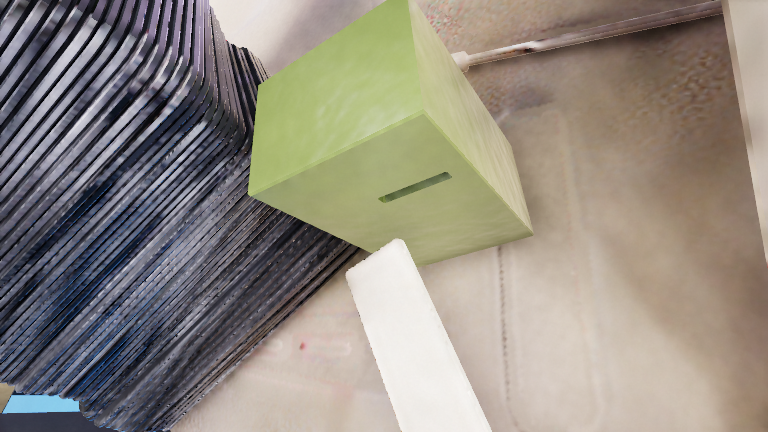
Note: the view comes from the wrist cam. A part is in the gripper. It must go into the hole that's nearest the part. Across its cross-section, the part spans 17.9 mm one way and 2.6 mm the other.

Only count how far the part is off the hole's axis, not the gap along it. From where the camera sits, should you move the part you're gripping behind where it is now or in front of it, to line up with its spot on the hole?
In front
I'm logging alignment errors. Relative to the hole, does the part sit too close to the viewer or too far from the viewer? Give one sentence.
It sits too far from the viewer.
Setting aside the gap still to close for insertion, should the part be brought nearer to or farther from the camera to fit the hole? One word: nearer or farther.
nearer
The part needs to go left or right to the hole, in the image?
Right
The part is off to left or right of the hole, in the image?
Left
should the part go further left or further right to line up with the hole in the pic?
further right
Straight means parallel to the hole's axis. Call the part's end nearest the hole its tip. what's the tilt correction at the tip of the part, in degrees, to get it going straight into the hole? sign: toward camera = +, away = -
+2°
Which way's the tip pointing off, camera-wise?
Away from the camera.
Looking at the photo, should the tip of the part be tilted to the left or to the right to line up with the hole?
To the right.
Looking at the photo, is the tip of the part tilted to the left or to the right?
To the left.
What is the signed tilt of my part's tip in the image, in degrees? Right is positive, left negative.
-18°
